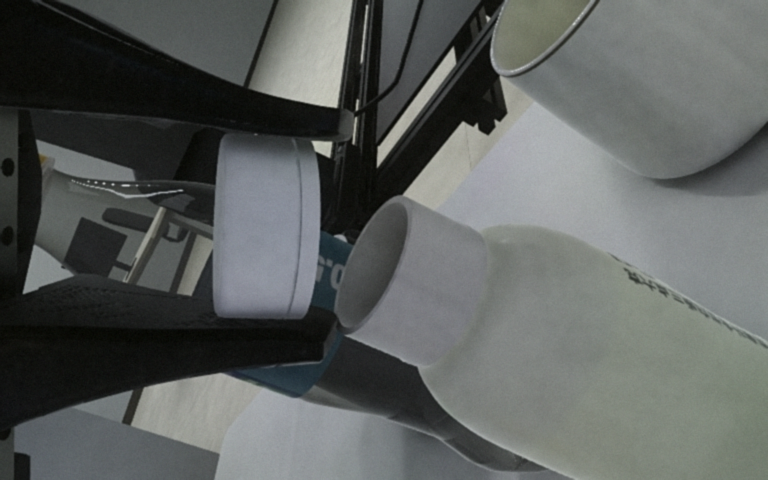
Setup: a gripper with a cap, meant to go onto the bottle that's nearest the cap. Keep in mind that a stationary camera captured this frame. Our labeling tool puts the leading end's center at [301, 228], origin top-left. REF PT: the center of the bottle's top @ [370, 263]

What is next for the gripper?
Tilt the cap's tail end 22° toward the top of the picture, pivoting on its leading end. Move the cap 2.6 mm nearer to the camera. Then push it straight on.
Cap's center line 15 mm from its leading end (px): [230, 225]
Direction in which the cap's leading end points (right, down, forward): [0.95, 0.04, 0.30]
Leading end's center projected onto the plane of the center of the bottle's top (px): [368, 259]
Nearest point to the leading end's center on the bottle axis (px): [302, 232]
